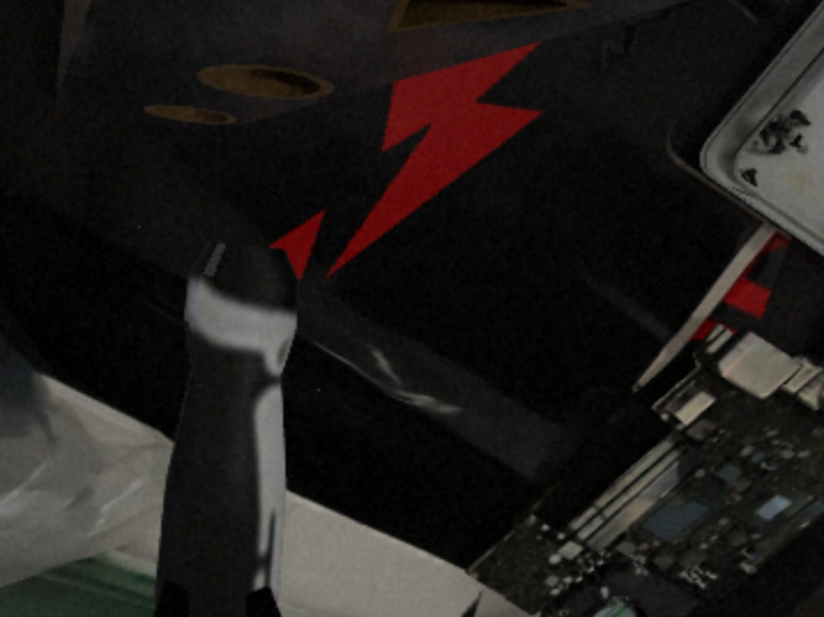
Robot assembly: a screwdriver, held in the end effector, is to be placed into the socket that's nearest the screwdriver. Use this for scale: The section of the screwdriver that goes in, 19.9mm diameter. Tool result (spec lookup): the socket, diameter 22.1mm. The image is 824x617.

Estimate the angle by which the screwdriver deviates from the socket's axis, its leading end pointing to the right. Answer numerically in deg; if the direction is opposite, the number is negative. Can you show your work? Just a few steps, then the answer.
Leading end at (246, 246)
50 mm back along its center line: (221, 539)
If it were straight, that would be at (217, 523)
The difference has a component of 5.6 px to the right
At about 5.71 px/mm, that's 5.6 / 5.71 = 1.0 mm
Its rear end leans asin(1.0 / 50) = 1° that way, so its leading end points to the left
Answer: -1

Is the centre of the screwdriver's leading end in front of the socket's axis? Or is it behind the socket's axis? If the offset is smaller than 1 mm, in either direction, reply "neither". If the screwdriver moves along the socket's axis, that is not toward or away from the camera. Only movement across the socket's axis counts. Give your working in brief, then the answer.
Leading end at (246, 246), socket at (264, 83)
Gap along the axis ≈ 31.8 mm
Pushed straight in, it lands at (265, 72)
Its miss has a component of 11.5 px toward the viewer
Scale that way ≈ 1.26 px/mm
Offset = 11.5 / 1.26 = 9.1 mm
Answer: In front

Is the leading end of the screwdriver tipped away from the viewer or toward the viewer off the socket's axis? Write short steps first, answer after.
If it were straight, the screwdriver would be seen about 94° from end-on
It's seen about 88° from end-on
Its rear end leans 94 - 88 = 6° toward the viewer, so its leading end points away from the viewer
Answer: Away

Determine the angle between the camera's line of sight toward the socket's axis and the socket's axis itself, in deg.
77

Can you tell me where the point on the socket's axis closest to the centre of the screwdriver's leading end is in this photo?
(248, 243)
